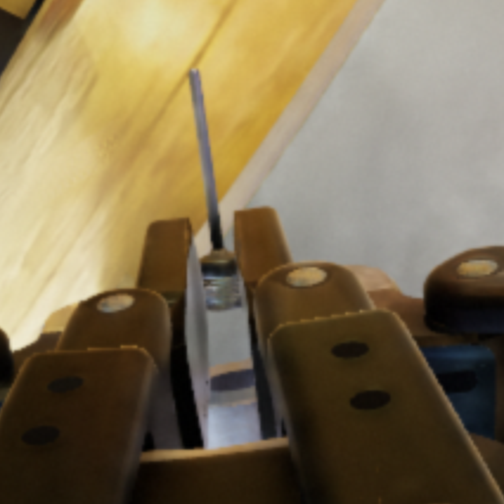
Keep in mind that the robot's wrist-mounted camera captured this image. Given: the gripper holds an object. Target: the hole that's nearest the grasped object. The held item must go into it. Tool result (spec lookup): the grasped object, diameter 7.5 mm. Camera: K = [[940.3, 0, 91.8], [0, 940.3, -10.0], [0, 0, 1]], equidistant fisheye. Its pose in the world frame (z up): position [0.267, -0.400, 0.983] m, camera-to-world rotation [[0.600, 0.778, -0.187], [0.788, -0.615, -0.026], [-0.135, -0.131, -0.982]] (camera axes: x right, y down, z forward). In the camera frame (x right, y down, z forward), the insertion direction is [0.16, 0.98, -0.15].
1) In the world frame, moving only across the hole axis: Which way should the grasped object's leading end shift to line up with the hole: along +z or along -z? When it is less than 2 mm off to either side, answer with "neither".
+z
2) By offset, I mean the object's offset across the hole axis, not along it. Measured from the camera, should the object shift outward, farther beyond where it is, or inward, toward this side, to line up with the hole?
Inward
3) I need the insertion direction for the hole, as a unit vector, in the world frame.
[0.88, -0.47, 0.00]
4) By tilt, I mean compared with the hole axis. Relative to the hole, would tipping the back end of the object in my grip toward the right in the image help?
No
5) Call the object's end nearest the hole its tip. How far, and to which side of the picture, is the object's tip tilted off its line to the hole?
2° to the left
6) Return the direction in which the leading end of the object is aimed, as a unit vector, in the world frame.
[0.87, -0.49, -0.04]
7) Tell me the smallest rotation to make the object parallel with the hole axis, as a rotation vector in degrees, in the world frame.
[-1, -2, 2]
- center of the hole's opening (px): (236, 380)
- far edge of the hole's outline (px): (235, 370)
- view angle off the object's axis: 76°
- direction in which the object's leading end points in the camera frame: [0.14, 0.98, -0.11]
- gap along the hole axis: 11.1 mm
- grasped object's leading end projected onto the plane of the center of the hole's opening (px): (235, 371)
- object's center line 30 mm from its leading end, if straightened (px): (195, 121)
